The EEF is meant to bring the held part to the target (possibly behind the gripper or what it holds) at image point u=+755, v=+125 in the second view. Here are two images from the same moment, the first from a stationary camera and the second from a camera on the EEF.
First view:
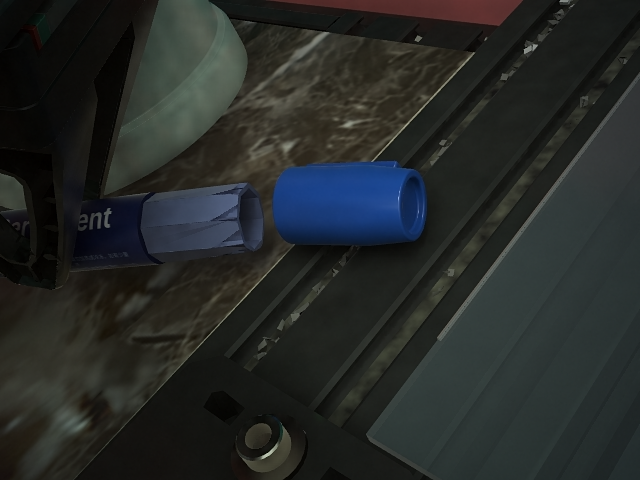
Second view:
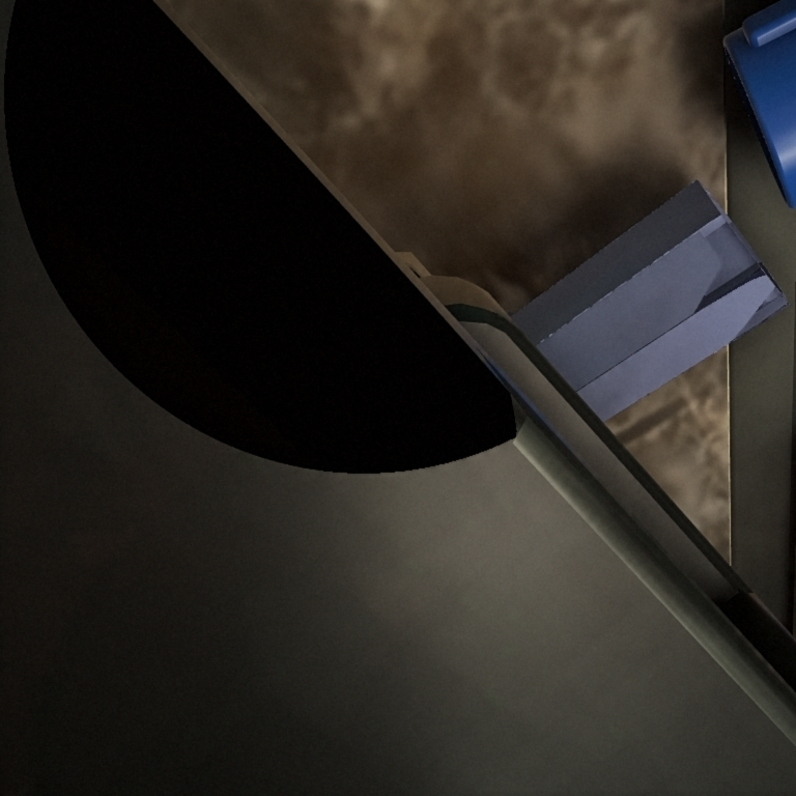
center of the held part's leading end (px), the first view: (251, 218)
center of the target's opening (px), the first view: (293, 205)
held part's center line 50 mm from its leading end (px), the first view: (88, 235)
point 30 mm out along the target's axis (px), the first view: (205, 205)
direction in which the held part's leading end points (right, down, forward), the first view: [0.95, -0.09, -0.31]
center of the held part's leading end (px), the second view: (744, 240)
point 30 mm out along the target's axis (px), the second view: (519, 236)
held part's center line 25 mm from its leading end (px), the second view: (567, 360)
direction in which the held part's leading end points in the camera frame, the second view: [0.72, -0.53, -0.45]
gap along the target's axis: 5.5 mm
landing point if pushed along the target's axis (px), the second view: (794, 220)
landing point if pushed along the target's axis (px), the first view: (269, 218)

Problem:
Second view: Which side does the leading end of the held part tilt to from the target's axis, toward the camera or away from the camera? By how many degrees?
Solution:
0°

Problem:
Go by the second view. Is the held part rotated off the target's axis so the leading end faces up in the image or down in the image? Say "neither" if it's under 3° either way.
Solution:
up

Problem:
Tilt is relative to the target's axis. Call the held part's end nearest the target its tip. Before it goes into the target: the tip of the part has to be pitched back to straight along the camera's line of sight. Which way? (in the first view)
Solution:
Toward the lens

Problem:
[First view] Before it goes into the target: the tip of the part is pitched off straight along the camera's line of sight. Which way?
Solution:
Away from the lens
